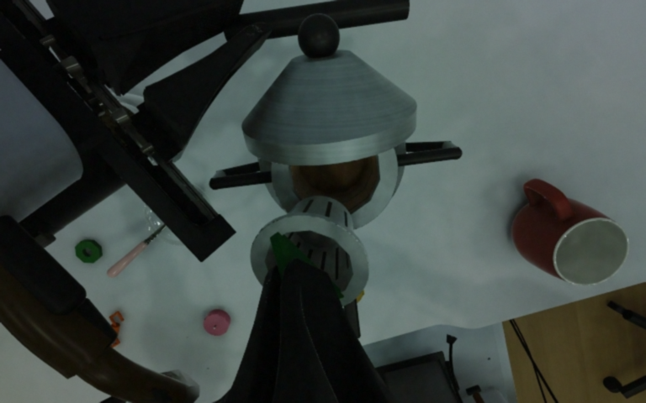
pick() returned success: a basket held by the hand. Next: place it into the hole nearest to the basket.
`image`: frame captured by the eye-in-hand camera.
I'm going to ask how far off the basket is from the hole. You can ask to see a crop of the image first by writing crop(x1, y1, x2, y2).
crop(170, 60, 430, 320)
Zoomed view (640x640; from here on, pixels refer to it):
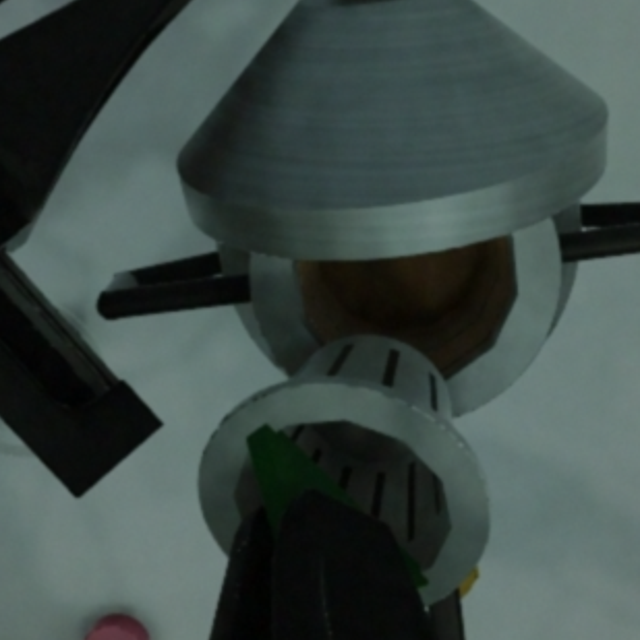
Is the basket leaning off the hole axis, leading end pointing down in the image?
No
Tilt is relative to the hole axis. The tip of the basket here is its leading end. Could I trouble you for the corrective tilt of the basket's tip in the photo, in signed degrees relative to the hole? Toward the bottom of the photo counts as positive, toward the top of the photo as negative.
+14°
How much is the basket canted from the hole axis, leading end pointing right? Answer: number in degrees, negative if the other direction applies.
8
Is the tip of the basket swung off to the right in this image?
Yes.
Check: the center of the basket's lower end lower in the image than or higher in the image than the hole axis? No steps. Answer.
Lower
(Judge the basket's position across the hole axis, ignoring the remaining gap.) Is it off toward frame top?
No
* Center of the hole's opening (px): [405, 279]
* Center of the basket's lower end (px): [372, 402]
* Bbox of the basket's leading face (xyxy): [295, 333, 450, 465]
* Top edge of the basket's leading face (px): [369, 333]
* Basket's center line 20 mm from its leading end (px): [356, 456]
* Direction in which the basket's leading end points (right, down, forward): [0.15, -0.48, 0.86]
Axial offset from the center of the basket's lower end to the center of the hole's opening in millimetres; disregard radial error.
Can't tell exactly when looking along the axis: roughly 0 to 12 mm. A side view would settle it.
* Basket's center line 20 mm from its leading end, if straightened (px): [371, 435]
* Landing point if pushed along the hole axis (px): [372, 395]
